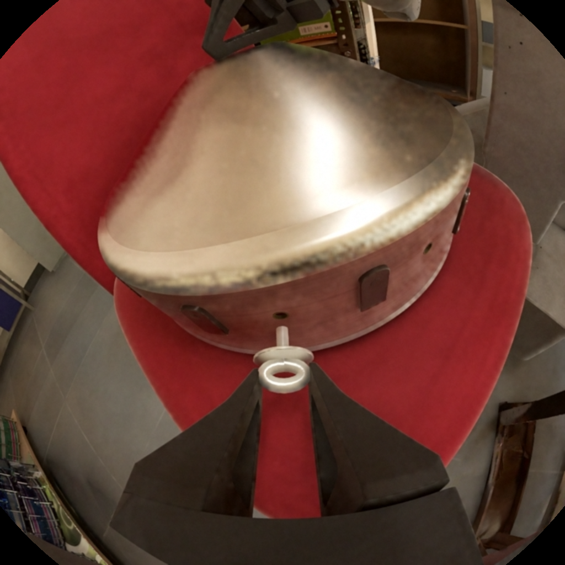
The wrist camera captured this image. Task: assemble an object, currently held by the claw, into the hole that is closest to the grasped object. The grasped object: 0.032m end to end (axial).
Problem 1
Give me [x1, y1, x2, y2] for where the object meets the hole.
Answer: [240, 290, 340, 390]
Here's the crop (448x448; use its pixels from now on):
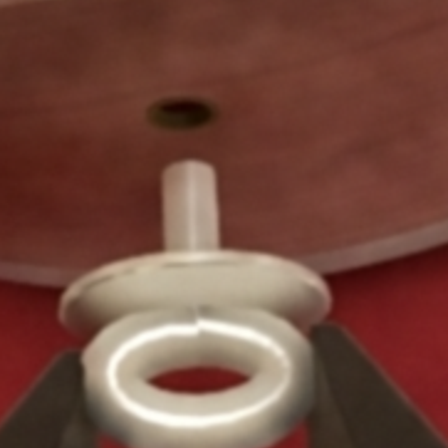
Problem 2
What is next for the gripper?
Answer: Swing the object's back end 6 degrees away from the camera, pivoting on its leading end. Move the object 3 mm toward the camera. Then slide it straight in.
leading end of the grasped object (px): (188, 173)
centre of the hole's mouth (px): (182, 115)
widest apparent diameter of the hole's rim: 59 px
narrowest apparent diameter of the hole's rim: 25 px
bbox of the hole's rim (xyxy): [153, 102, 211, 128]
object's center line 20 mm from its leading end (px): (196, 348)
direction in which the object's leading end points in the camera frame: [-0.04, -0.77, 0.63]
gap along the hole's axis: 6 mm
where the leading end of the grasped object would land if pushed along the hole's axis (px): (185, 127)
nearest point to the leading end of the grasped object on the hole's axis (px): (185, 163)
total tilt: 6 degrees
